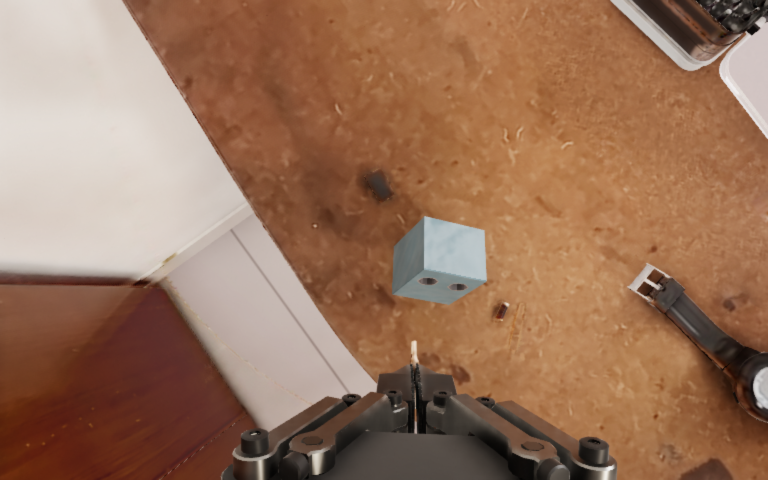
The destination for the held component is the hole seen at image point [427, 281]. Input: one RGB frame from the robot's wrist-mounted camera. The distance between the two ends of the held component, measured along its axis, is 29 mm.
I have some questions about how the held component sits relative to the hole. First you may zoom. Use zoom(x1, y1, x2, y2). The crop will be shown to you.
zoom(340, 260, 490, 410)
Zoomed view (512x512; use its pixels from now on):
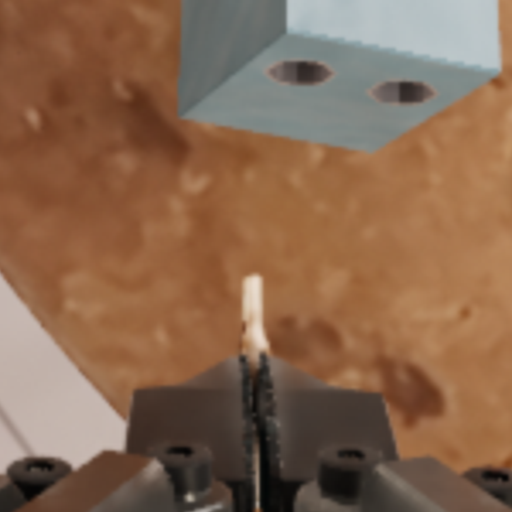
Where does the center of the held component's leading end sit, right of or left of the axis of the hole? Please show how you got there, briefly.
Leading end at (253,277), hole at (299,73)
Gap along the axis ≈ 30.0 mm
Pushed straight in, it lands at (257,66)
Its miss has a component of 42.8 px left
Scale that way ≈ 7.18 px/mm
Offset = 42.8 / 7.18 = 6.0 mm
So: left
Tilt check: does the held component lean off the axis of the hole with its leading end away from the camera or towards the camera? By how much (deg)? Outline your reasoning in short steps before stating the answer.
If it were straight, the held component would be seen about 75° from end-on
It's seen about 76° from end-on
Its tail end leans 76 - 75 = 1° away from the camera, so its leading end points towards the camera
So: 1° towards
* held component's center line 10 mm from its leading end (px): (252,354)
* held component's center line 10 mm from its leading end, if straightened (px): (252,353)
